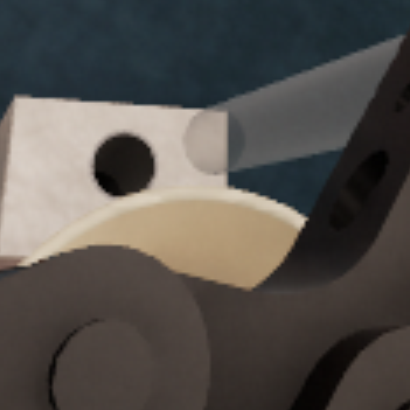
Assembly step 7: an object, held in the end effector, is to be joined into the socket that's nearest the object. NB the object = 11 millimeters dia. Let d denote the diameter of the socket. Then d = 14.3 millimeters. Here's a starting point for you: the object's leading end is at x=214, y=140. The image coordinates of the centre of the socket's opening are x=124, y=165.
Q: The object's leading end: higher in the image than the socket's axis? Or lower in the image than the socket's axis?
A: lower
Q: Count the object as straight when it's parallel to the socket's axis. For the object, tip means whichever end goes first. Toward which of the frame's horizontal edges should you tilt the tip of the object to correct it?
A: Toward the bottom edge
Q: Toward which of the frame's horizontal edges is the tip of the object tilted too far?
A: Toward the top edge
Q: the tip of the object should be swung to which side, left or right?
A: right
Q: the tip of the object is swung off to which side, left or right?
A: left
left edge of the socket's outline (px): x=93, y=161
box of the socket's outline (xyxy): [92, 134, 154, 198]
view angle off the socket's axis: 20 deg
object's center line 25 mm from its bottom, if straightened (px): x=263, y=92
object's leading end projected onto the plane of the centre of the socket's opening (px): x=115, y=237
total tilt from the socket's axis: 11 deg
